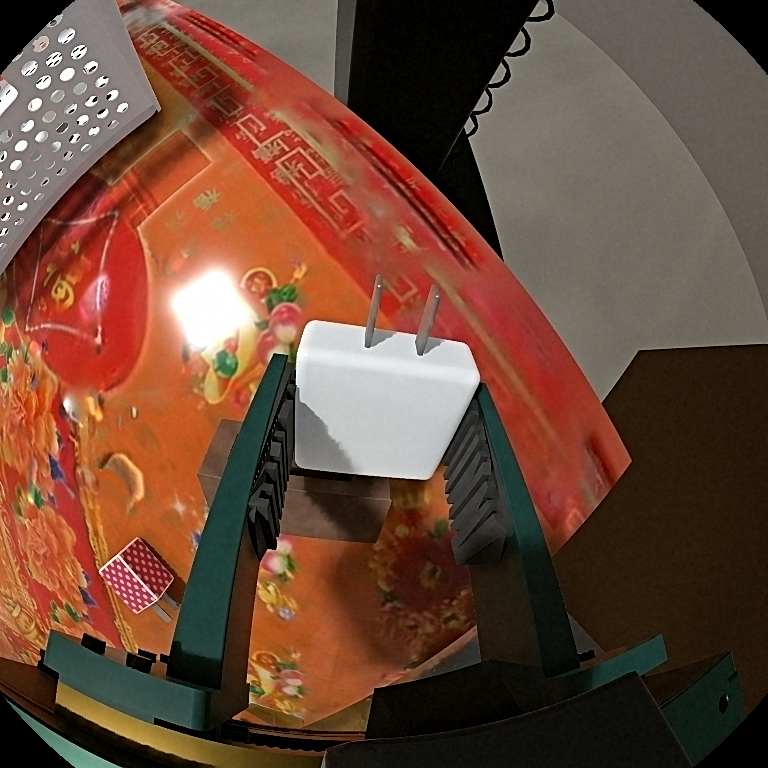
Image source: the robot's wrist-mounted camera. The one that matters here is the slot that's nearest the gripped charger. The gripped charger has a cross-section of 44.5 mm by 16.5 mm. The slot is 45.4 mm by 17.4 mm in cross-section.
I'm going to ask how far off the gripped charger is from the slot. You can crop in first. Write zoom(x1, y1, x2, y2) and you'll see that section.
zoom(90, 190, 550, 650)
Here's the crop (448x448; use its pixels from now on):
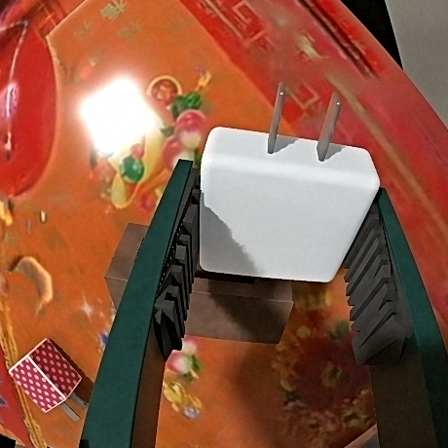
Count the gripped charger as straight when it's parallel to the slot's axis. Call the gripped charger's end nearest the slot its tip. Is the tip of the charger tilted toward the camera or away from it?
away
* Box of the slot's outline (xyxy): [132, 233, 260, 284]
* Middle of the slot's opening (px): (198, 258)
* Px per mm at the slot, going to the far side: 2.1
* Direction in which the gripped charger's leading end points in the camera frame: [-0.19, 0.75, 0.64]
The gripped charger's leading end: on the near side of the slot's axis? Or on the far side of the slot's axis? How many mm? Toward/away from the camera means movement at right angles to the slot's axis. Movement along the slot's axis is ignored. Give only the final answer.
4.7 mm to the near side
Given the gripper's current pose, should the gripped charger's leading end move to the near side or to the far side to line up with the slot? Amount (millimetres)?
4.7 mm to the far side
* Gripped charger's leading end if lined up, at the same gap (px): (198, 243)
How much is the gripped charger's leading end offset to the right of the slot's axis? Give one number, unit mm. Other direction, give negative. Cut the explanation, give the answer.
24.3
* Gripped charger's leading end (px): (267, 261)
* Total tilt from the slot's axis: 5°
